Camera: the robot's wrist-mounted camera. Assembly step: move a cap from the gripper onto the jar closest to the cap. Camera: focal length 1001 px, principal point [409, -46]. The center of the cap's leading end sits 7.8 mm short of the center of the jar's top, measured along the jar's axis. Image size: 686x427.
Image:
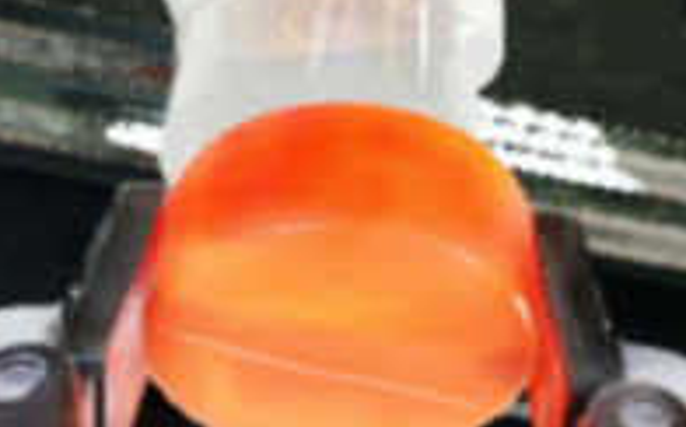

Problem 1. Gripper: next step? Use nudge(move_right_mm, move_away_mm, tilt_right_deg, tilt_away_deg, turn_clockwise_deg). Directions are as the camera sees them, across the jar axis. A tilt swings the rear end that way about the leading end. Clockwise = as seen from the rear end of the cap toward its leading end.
nudge(-5.1, -4.4, 1, 10, 0)
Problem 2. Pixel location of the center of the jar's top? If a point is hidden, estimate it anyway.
[320, 169]
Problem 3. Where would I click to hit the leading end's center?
[349, 230]
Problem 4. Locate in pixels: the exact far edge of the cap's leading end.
[339, 336]
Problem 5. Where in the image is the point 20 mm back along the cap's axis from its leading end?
[340, 346]
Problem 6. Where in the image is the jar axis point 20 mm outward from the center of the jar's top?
[310, 289]
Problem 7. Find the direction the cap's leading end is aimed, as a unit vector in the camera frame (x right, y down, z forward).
[0.01, -0.58, 0.82]
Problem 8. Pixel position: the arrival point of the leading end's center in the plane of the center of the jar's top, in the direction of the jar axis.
[351, 186]
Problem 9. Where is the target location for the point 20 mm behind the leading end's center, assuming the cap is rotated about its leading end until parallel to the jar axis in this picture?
[342, 358]
